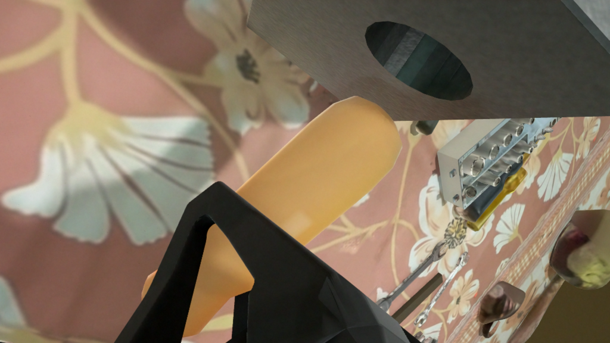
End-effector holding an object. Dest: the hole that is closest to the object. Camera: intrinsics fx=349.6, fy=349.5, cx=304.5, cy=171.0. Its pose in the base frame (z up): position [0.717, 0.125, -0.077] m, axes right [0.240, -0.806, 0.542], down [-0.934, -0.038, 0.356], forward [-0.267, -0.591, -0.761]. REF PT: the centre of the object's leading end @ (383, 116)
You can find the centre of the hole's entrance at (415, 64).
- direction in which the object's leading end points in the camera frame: [0.74, -0.67, -0.01]
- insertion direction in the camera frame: [0.57, -0.82, 0.02]
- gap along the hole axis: 14 mm
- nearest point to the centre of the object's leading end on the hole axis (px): (388, 104)
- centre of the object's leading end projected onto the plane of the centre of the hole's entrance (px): (407, 81)
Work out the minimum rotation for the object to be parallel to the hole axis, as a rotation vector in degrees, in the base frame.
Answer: [4, 9, 9]
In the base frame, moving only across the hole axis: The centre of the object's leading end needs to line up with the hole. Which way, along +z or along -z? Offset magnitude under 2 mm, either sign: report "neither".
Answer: +z
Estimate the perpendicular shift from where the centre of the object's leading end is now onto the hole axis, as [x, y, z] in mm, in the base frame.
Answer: [4.6, 9.6, 9.0]
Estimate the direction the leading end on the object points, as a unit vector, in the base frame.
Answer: [0.81, -0.56, 0.17]
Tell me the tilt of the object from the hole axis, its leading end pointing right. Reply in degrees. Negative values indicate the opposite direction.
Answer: 13.2
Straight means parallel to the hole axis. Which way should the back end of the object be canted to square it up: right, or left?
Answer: It should be canted right.
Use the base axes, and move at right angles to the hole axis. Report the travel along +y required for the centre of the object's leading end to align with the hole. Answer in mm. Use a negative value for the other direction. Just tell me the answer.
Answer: 10
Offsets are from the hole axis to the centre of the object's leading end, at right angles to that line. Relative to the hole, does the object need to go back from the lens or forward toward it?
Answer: Forward toward the lens, 14 mm.
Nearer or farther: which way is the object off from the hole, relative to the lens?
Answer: Farther
